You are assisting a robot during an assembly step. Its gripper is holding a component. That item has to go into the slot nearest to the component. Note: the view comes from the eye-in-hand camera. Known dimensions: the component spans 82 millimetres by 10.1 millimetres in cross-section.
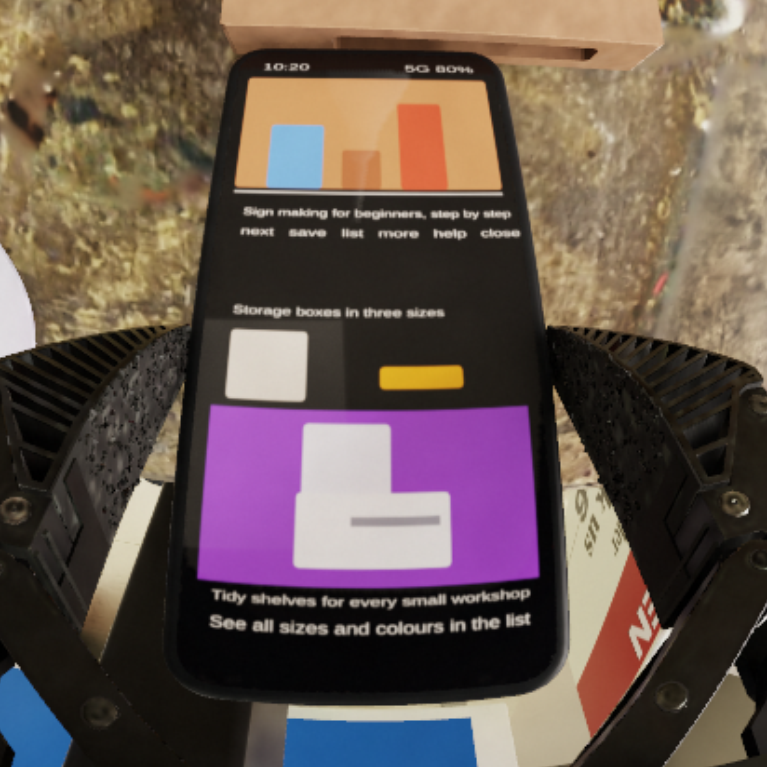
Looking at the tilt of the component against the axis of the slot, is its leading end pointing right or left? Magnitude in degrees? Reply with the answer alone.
4° left

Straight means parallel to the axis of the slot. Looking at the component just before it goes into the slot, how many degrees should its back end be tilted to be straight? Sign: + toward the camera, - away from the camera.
-24°

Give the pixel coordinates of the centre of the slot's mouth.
(468, 48)

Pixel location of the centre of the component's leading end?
(366, 57)

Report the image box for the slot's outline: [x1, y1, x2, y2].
[332, 35, 601, 61]

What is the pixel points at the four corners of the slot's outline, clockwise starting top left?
(332, 35), (601, 48), (587, 61), (333, 49)

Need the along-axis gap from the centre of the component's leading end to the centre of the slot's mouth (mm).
3.7

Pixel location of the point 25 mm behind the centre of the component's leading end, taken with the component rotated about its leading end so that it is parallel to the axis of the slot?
(364, 137)

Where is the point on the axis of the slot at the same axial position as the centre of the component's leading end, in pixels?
(469, 59)
